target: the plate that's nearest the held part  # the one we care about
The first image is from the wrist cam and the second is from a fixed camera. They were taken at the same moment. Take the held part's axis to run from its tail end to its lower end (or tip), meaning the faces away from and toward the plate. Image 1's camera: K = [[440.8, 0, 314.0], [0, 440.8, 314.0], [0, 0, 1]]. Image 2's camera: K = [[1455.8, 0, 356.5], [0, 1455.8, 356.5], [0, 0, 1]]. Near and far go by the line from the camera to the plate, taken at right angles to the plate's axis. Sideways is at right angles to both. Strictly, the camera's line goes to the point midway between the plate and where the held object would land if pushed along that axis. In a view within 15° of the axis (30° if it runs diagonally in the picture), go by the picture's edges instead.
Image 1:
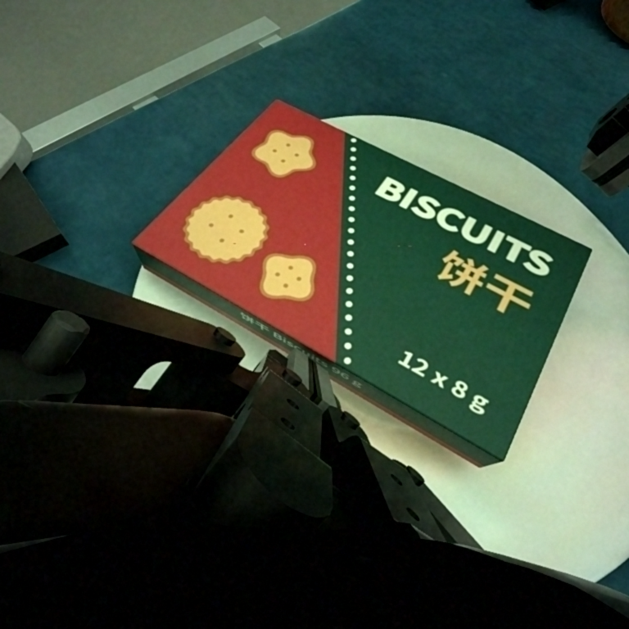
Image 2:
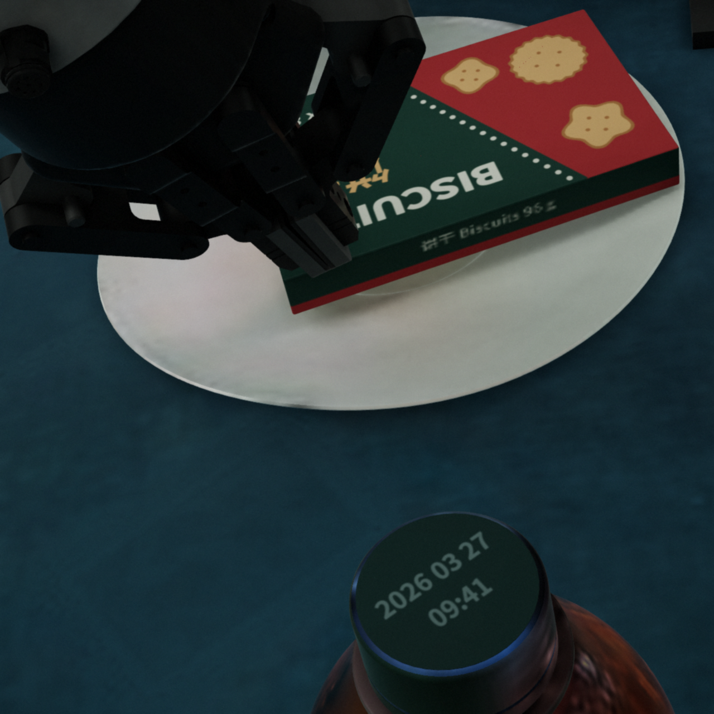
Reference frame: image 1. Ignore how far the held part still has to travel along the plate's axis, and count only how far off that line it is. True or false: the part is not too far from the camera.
False
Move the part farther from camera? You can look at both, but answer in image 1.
No
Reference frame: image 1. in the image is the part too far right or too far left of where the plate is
too far left
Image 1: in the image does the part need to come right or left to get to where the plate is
right
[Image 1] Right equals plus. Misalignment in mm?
-25.8 mm
